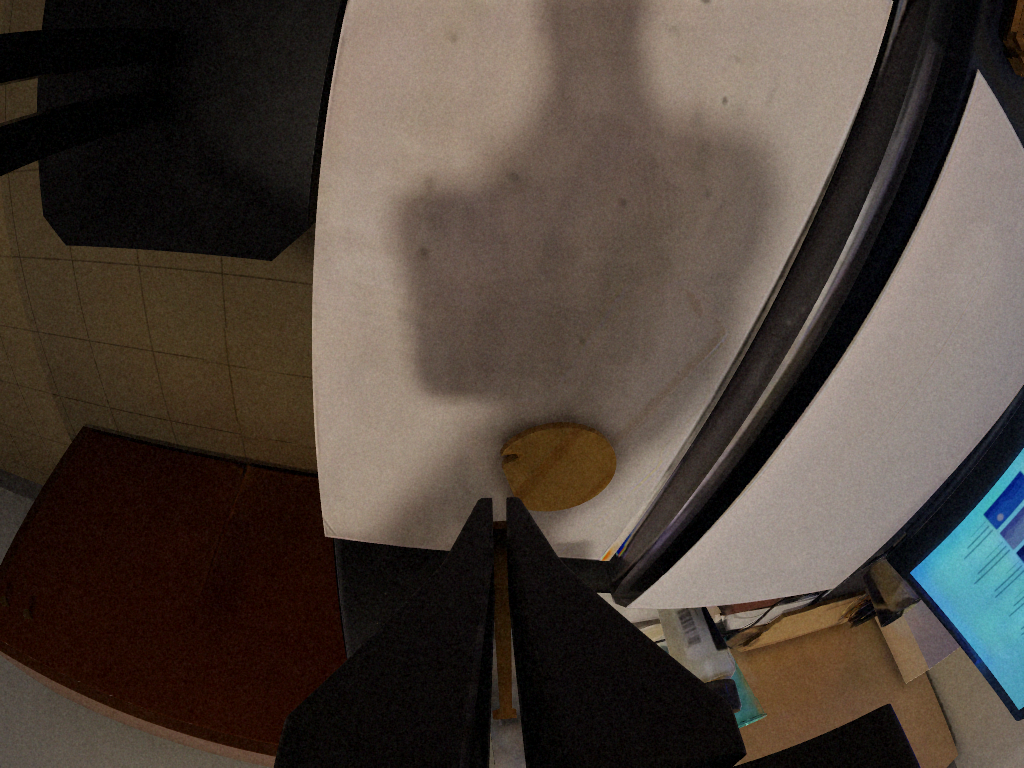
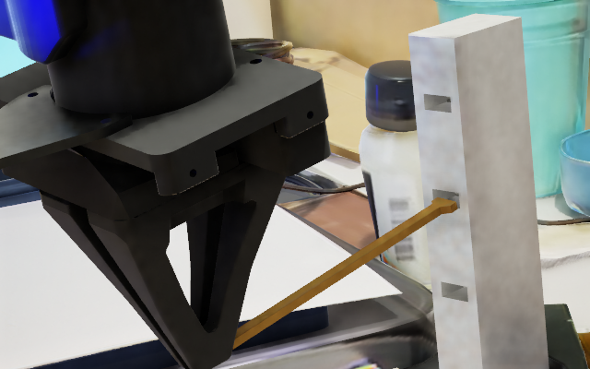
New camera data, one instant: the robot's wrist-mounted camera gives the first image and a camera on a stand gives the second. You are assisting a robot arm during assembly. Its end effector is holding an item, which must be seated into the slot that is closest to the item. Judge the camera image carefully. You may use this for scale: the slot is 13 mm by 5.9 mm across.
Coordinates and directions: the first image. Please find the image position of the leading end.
[504, 715]

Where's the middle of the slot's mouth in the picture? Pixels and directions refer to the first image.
[513, 716]

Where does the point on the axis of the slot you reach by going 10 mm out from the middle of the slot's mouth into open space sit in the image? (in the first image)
[512, 712]

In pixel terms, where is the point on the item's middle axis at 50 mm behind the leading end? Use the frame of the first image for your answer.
[502, 658]

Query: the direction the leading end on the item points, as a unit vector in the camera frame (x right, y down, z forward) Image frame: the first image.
[0.01, 0.91, 0.41]

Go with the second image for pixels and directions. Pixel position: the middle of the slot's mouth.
[446, 198]

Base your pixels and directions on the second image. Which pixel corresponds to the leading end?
[447, 202]

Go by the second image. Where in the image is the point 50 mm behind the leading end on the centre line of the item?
[346, 268]

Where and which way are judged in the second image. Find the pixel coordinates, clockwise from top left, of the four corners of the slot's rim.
[432, 188], [458, 193], [460, 208], [433, 204]

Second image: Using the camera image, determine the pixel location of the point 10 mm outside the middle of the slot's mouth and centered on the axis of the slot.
[427, 205]

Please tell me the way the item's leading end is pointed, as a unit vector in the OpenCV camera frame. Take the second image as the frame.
[0.74, -0.45, 0.51]

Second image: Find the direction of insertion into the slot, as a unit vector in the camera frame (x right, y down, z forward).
[0.71, -0.25, 0.65]

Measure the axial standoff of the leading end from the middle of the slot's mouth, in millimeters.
3 mm

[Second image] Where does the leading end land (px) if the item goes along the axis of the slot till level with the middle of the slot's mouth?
[453, 200]

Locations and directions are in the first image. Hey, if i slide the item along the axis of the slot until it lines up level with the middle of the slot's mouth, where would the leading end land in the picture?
[505, 717]

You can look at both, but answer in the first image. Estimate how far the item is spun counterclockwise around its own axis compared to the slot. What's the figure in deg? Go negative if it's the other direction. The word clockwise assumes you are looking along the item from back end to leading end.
-1

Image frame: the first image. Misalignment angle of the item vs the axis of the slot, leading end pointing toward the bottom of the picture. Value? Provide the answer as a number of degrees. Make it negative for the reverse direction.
13

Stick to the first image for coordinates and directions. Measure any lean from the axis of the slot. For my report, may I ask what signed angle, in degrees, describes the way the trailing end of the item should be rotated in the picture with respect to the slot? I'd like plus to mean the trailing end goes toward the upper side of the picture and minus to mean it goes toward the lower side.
-13°

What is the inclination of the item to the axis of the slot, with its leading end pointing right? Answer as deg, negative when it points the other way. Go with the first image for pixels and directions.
-4

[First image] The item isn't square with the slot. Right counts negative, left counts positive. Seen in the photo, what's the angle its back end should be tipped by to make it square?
4°

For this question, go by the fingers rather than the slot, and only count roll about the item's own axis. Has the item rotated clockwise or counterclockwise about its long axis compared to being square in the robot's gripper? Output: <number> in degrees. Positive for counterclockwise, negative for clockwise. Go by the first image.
4

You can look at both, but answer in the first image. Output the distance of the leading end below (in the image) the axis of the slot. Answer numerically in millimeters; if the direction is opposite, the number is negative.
0

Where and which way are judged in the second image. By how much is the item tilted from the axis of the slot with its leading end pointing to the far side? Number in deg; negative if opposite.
-10
